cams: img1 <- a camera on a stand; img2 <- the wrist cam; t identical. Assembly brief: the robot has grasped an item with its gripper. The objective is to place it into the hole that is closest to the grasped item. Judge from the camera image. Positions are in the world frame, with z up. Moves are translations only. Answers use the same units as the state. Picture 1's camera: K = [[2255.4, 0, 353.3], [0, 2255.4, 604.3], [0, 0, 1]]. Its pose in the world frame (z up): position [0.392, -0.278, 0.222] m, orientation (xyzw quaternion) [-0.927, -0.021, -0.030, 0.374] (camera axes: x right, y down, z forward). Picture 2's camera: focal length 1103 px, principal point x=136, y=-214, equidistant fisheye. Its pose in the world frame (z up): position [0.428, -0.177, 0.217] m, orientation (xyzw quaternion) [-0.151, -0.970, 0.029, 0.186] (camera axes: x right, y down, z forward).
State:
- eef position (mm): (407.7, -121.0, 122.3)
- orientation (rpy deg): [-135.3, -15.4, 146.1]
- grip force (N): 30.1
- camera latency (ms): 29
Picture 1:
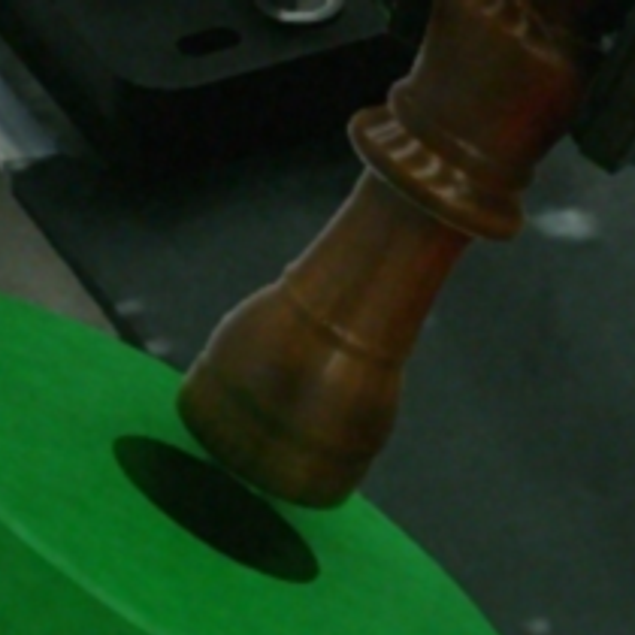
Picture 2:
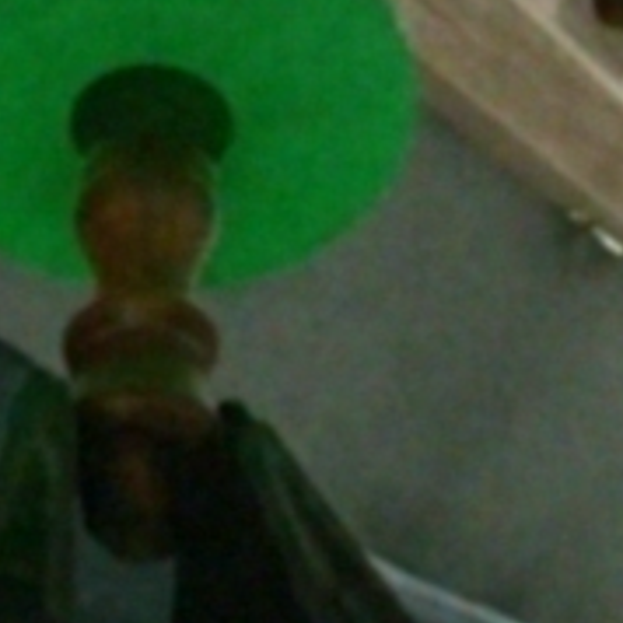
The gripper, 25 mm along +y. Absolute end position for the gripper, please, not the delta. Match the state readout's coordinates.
(407.7, -96.0, 122.3)
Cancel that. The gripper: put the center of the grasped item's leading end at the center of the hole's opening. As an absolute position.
(404.3, -127.5, 121.0)
